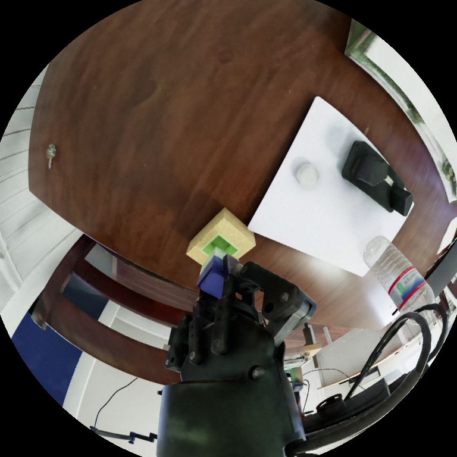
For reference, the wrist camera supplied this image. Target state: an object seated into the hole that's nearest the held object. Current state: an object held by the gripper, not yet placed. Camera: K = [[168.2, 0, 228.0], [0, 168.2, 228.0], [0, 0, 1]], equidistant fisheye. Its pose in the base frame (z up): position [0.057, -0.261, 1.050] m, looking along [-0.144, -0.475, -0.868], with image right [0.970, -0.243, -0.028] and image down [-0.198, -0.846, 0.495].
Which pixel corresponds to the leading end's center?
(220, 262)
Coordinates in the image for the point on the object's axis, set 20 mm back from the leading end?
(219, 272)
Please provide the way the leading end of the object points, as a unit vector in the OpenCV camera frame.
[0.01, -0.35, 0.94]
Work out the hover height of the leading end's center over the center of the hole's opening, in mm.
24.0
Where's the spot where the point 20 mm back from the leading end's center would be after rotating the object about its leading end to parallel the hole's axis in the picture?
(219, 274)
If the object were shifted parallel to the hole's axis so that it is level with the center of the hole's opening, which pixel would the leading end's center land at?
(221, 250)
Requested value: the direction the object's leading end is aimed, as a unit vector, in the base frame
[-0.05, -0.15, -0.99]
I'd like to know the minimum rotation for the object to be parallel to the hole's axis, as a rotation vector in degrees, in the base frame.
[9, -3, 0]
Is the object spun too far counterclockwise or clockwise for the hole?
Counterclockwise
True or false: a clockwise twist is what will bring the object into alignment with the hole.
True
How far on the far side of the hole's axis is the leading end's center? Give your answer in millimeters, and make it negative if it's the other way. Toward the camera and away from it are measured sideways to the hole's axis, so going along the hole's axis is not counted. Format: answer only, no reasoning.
0.1
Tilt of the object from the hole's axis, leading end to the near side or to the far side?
far side
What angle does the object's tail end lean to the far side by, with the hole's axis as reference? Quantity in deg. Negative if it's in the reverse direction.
-9
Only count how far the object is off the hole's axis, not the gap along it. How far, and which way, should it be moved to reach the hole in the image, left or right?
2.2 mm left
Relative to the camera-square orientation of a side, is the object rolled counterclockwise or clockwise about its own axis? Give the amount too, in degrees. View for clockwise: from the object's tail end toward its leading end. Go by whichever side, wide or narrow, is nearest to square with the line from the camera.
27 deg clockwise
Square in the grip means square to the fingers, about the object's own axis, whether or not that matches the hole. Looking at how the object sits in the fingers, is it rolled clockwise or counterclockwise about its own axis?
counterclockwise
